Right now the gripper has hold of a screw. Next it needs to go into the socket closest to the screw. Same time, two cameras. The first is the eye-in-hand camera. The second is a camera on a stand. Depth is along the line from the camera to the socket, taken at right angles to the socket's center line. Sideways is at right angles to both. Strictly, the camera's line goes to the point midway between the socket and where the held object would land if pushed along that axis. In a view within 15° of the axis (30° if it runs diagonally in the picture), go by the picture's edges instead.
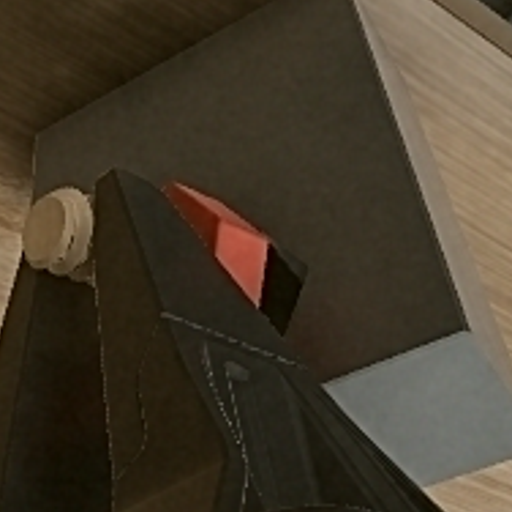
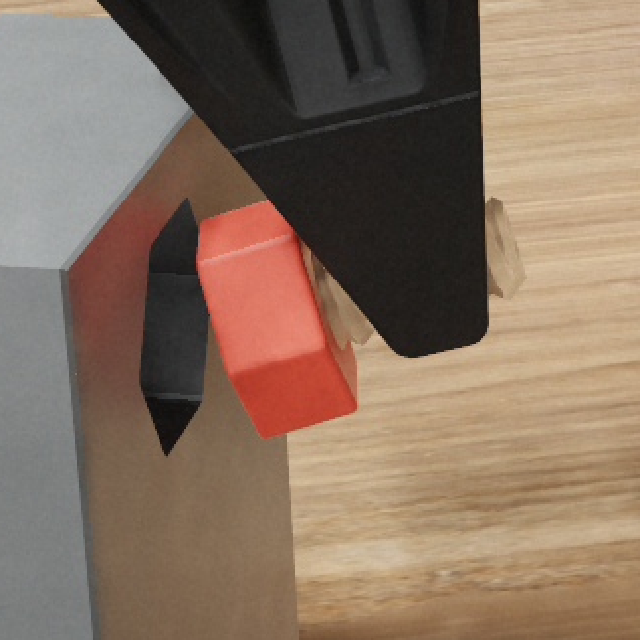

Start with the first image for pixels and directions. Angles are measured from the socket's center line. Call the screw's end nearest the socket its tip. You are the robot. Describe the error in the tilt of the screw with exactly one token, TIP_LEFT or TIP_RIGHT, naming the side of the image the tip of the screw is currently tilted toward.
TIP_RIGHT
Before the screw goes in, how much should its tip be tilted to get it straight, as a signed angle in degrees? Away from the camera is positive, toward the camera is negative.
-8°
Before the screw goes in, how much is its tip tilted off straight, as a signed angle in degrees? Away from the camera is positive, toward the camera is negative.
+8°
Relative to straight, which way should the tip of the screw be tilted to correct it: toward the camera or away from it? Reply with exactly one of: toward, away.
toward
